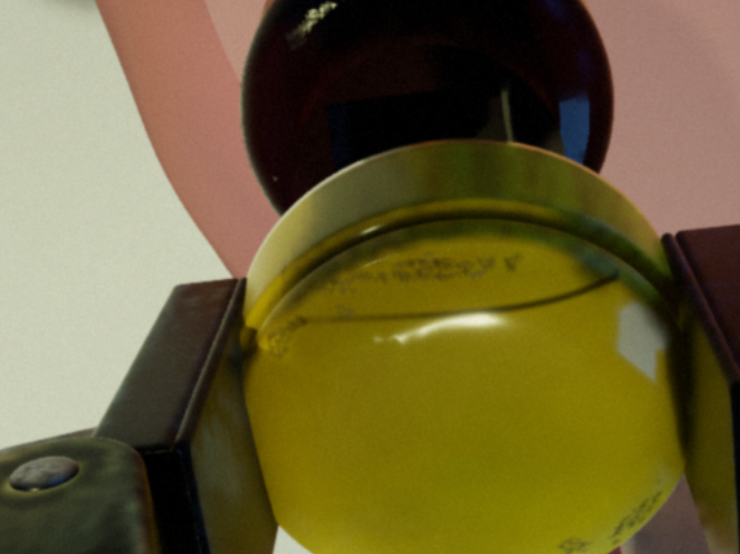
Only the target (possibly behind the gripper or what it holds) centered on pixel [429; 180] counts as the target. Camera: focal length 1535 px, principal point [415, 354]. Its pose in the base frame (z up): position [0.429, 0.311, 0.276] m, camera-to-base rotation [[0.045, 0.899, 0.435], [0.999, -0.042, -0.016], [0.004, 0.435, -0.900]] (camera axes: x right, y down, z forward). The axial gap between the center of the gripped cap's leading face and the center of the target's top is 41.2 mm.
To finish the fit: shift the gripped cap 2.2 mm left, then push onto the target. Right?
No. Swing the gripped cap's tail end 11 deg to the near side, pivoting on its leading end. Then make that move, and guide it straight on.

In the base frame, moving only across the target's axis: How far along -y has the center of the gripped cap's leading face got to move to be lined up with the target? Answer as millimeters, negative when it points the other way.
2.2

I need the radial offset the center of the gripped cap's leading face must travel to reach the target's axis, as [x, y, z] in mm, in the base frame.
[-0.4, -2.2, 0.0]

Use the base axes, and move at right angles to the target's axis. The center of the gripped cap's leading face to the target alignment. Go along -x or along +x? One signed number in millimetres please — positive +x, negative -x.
-0.4

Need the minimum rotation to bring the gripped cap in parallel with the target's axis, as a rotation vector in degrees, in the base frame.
[1, -11, 0]

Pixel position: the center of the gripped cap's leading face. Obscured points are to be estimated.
[459, 333]

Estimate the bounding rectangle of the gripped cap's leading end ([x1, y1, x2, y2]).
[238, 137, 678, 498]

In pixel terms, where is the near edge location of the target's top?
[421, 43]

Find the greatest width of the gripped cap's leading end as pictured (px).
442 px

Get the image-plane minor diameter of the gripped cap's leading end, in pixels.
357 px

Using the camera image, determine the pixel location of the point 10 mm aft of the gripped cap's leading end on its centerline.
[466, 401]

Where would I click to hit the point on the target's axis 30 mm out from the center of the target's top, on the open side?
[433, 282]

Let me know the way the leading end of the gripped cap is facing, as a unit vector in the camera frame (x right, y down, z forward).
[-0.04, -0.59, 0.80]

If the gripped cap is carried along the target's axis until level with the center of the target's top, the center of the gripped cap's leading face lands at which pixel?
[448, 182]

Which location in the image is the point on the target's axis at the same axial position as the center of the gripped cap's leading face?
[434, 330]

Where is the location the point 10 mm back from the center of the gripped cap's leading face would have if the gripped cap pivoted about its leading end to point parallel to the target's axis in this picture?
[462, 382]
